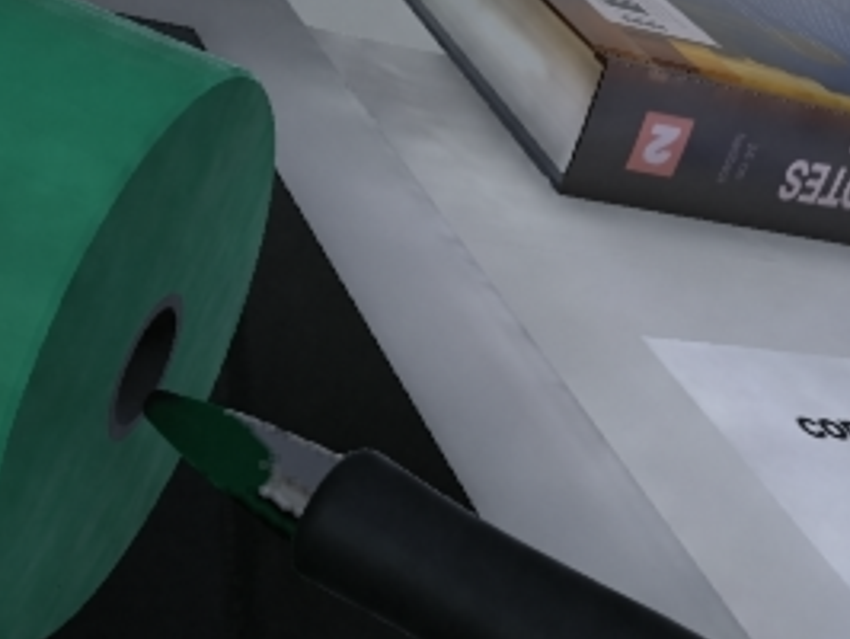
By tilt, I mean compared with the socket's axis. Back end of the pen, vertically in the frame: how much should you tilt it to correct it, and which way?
7°, up
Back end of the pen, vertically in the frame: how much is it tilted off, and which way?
7°, down
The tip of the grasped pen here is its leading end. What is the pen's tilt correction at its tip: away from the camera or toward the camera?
The tip needs 11° toward the camera.
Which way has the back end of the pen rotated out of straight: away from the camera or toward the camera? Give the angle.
Toward the camera, 11°
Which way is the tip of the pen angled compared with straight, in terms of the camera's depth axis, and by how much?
Away from the camera, 11°
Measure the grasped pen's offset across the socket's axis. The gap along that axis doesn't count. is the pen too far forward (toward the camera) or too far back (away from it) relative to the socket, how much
too far forward, 3.2 mm
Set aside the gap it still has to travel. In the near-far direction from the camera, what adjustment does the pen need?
Move it farther from the camera.
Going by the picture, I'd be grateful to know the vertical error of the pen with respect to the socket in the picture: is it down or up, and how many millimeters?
Down, 2.6 mm
